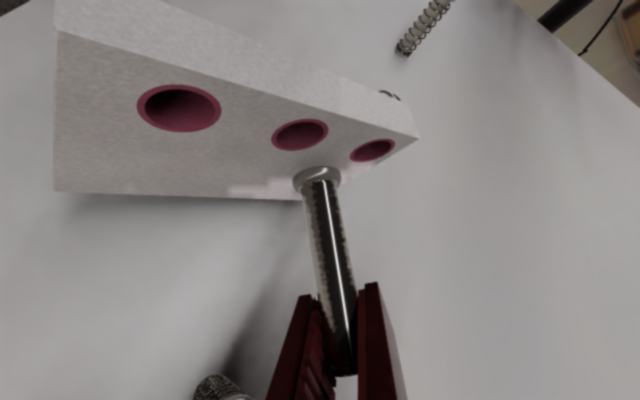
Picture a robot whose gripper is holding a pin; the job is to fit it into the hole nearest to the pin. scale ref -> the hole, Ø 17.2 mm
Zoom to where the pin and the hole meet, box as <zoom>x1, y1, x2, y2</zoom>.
<zoom>150, 20, 530, 400</zoom>
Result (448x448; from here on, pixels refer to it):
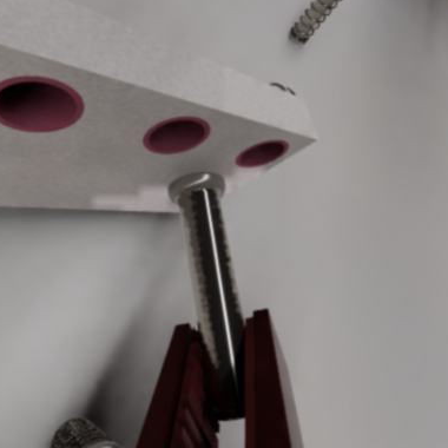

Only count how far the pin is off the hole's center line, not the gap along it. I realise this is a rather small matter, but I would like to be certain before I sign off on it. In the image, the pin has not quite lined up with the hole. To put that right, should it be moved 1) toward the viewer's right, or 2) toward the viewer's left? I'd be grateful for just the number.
2

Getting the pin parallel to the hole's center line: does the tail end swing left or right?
right

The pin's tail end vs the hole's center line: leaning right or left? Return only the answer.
left

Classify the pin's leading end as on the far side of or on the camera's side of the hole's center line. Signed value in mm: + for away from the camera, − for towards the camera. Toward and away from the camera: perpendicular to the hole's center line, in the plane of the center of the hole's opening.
0

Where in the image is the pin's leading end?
[195, 183]

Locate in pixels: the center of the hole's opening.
[177, 136]

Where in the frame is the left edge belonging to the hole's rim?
[149, 143]

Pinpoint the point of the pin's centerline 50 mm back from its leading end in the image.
[229, 370]

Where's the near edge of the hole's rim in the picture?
[173, 121]

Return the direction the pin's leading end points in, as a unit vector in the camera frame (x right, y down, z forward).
[-0.17, -0.94, 0.31]

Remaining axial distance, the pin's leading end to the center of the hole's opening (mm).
16 mm

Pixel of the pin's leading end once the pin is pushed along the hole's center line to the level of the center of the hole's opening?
[183, 135]

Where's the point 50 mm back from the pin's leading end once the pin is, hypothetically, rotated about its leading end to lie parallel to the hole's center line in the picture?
[240, 367]

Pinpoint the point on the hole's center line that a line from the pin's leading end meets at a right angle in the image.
[188, 185]
